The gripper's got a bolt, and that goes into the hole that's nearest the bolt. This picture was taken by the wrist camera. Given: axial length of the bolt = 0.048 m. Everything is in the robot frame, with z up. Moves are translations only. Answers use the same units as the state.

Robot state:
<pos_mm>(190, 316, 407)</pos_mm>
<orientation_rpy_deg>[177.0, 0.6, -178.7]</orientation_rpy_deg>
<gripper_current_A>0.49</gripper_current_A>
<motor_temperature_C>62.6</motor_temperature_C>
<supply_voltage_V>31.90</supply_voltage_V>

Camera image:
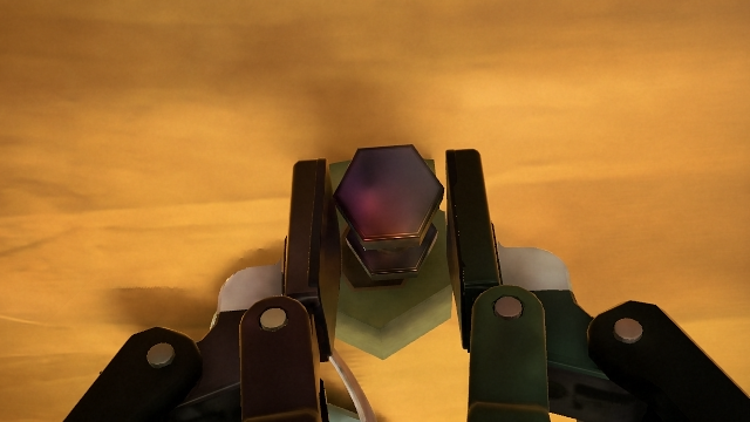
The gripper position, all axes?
(190, 316, 407)
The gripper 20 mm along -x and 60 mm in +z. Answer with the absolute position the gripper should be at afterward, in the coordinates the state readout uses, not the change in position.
(170, 316, 467)
